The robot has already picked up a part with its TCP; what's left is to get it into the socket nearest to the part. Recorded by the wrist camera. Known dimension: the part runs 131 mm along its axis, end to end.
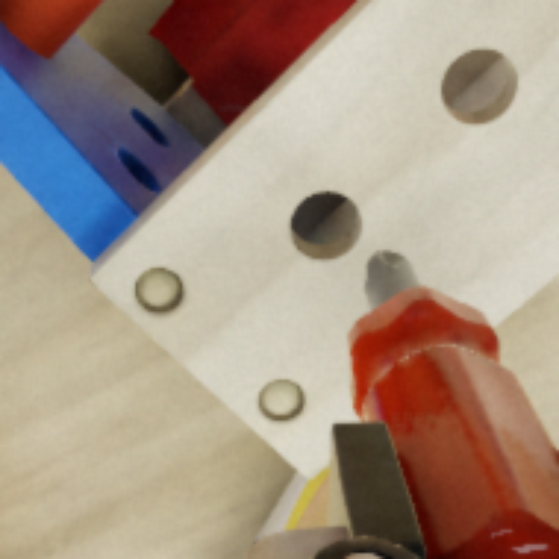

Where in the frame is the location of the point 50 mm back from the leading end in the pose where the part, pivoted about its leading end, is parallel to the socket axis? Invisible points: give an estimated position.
(417, 366)
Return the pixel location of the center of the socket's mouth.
(326, 226)
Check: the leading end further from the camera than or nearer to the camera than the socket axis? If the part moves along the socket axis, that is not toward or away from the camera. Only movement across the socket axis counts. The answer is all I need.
Further
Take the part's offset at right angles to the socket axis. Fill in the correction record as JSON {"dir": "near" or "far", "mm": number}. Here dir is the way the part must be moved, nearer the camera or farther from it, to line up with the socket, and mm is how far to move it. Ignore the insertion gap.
{"dir": "near", "mm": 6.9}
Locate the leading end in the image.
(381, 259)
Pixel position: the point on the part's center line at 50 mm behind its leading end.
(416, 351)
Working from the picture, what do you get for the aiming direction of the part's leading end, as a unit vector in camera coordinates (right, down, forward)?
[0.01, -0.44, 0.90]
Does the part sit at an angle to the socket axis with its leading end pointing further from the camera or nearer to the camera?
Further
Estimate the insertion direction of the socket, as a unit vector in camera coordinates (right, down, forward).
[0.00, -0.48, 0.88]
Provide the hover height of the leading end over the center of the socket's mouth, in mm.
9.0 mm
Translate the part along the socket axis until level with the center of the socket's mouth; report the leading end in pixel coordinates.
(375, 243)
